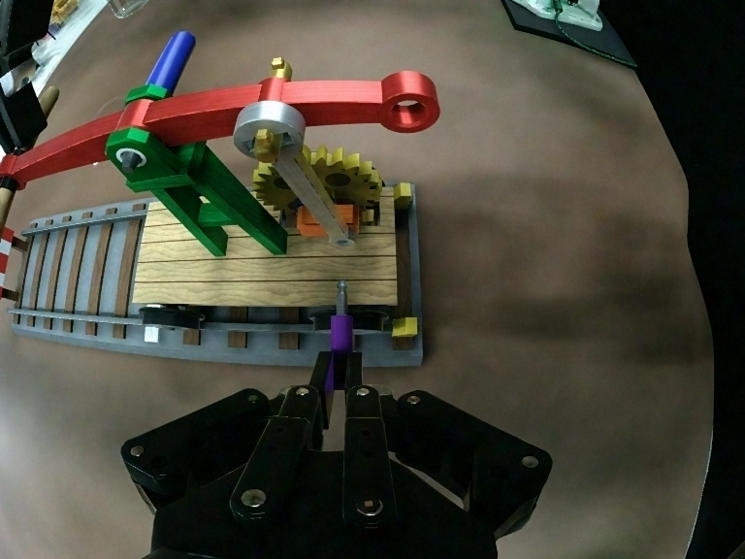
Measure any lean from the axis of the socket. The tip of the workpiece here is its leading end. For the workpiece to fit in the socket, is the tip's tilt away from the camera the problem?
Yes
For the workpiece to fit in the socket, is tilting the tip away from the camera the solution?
No
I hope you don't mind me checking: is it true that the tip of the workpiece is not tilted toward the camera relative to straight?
Yes
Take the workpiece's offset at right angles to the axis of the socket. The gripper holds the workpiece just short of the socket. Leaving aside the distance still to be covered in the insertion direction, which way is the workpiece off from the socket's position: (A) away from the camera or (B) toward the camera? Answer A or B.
A
